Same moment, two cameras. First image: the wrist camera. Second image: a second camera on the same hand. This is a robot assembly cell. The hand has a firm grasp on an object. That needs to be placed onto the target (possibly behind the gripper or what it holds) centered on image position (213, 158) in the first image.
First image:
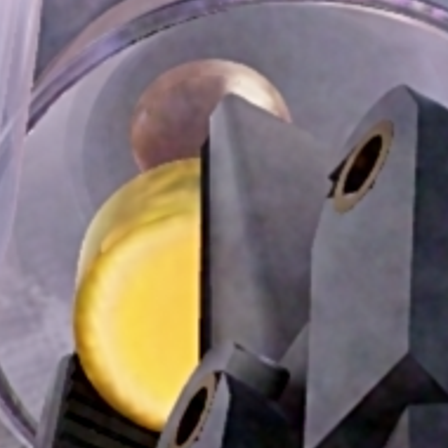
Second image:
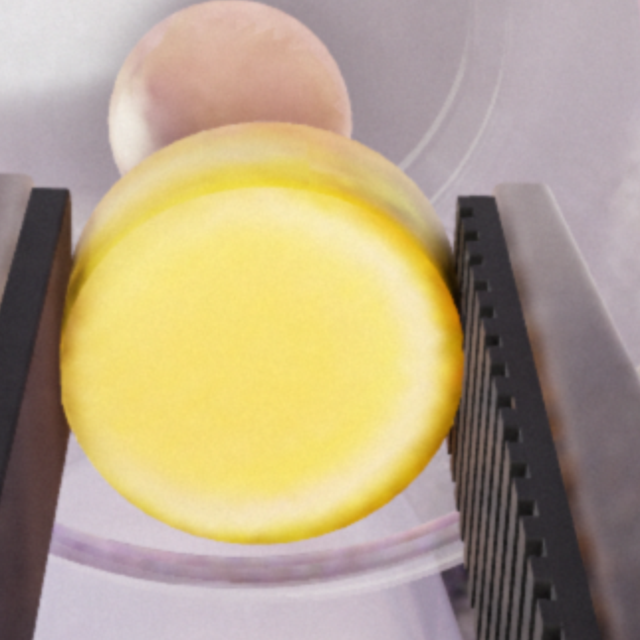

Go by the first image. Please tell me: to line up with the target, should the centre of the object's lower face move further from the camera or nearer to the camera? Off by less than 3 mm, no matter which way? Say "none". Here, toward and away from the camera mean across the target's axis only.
none
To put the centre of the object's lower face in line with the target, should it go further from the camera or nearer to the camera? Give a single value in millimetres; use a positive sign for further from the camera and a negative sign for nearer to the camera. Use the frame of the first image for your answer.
0.0
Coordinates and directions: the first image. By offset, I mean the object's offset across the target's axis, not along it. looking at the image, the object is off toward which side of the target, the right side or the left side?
the left side
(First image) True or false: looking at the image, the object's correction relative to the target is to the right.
True
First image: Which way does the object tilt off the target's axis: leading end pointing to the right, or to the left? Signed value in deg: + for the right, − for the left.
-1
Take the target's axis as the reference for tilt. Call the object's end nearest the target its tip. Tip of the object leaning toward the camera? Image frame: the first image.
No
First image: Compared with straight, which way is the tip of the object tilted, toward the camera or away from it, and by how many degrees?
Away from the camera, 3°
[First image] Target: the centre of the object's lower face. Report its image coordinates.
(202, 271)
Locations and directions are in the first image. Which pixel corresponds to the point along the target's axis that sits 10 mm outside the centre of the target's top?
(216, 189)
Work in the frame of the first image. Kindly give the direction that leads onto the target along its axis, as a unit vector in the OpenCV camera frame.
[-0.07, -0.49, 0.87]
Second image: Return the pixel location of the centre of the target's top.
(234, 147)
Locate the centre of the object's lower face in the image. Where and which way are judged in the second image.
(263, 295)
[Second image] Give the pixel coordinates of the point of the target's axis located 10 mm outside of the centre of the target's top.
(237, 181)
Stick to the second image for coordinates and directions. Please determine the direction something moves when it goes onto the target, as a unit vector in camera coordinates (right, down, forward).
[-0.06, -0.37, 0.93]
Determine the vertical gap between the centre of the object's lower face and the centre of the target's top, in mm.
31.7
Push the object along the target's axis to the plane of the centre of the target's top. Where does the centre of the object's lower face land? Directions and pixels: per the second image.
(251, 169)
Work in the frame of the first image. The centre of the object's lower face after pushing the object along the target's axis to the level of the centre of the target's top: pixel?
(194, 159)
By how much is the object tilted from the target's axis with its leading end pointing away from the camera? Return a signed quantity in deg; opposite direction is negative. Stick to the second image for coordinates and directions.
-1
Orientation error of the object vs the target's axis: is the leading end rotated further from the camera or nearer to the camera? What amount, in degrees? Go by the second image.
1 degree nearer
